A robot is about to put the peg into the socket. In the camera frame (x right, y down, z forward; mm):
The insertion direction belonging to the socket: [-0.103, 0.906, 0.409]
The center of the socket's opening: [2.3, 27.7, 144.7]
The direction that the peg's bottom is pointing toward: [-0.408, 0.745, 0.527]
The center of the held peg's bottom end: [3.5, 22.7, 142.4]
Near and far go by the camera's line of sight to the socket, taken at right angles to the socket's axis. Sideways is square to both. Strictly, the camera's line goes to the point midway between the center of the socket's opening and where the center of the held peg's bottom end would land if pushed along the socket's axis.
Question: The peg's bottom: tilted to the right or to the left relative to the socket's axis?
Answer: Left
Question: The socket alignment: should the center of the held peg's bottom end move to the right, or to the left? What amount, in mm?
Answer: Left, 0.6 mm
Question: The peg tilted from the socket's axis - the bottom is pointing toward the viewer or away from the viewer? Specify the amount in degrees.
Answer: Away, 9°
